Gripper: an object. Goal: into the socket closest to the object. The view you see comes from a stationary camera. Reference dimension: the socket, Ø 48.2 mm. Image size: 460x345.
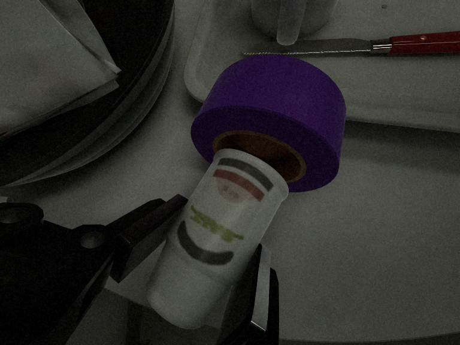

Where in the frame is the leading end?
(250, 174)
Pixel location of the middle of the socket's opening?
(256, 161)
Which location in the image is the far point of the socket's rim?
(250, 177)
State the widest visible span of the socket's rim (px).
87 px
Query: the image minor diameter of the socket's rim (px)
41 px
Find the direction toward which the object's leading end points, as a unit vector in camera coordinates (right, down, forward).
[0.51, -0.79, 0.33]
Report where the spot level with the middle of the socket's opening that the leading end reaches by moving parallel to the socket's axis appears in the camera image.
(254, 161)
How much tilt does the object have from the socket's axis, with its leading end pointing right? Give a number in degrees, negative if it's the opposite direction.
11
